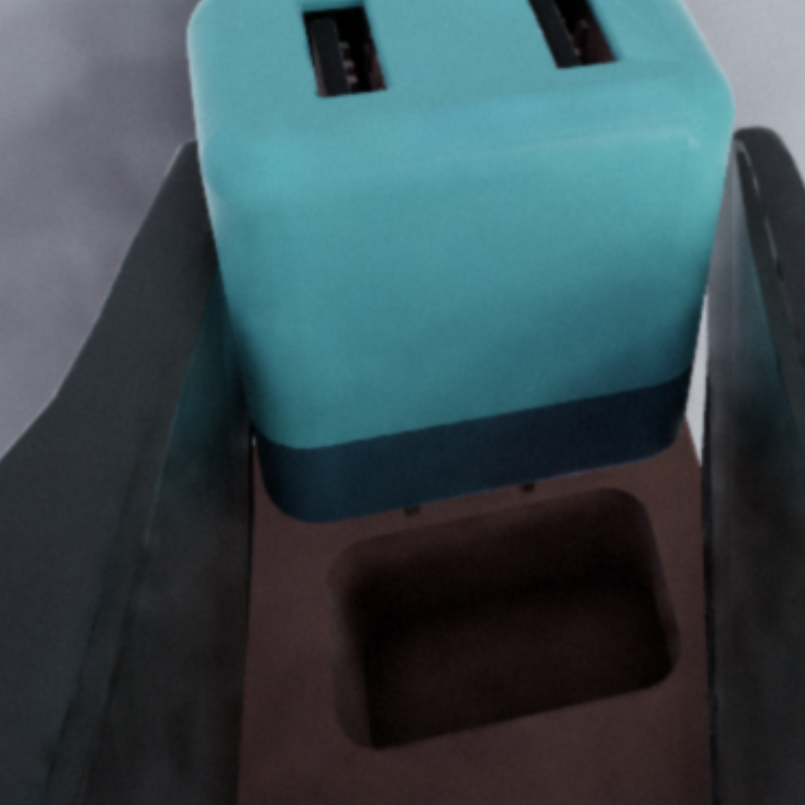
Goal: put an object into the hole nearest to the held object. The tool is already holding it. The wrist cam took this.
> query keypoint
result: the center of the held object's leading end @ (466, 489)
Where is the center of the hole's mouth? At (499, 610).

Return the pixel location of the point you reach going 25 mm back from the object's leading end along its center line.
(463, 338)
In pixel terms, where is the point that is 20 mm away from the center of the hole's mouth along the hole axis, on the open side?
(478, 535)
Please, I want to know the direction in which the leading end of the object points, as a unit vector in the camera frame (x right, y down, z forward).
[-0.06, 0.71, 0.70]
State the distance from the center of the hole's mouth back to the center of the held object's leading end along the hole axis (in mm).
30.2
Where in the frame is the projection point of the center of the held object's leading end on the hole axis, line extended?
(466, 491)
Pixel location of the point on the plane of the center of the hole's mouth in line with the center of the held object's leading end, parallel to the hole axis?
(499, 609)
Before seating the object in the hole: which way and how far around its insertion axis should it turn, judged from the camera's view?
clockwise 4°
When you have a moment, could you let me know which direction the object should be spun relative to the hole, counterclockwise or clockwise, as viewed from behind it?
Clockwise
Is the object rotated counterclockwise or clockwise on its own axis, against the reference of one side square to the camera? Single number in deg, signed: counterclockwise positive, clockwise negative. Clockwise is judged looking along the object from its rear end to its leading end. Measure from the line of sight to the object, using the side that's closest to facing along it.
11
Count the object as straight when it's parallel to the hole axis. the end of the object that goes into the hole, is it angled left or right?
left
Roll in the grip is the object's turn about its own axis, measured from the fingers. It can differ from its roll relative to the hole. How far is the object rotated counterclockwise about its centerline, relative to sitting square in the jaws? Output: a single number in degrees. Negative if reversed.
12
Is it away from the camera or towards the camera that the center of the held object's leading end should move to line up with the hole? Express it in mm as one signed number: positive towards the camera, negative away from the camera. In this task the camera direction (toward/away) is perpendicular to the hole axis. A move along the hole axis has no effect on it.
0.1
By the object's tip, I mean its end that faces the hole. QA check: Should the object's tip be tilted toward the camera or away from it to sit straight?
The tip should be tilted 3° away from the camera.
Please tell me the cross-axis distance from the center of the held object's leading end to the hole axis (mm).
0.2
